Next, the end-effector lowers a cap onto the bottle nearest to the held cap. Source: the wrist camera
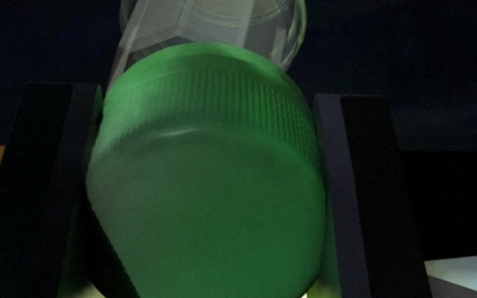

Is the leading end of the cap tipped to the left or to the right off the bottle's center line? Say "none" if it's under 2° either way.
Left

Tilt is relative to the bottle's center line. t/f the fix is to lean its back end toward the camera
false

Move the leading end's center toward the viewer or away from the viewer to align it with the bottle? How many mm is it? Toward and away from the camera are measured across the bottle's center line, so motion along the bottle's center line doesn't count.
1 mm away

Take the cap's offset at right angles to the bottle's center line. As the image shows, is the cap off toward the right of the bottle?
Yes

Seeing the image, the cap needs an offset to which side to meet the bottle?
The left
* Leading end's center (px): (206, 143)
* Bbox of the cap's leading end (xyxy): [95, 41, 315, 231]
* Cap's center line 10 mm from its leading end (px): (205, 192)
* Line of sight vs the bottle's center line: 41°
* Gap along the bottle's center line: 8 mm
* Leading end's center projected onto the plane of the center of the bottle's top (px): (218, 98)
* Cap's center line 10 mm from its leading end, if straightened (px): (189, 206)
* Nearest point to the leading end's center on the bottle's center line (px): (174, 142)
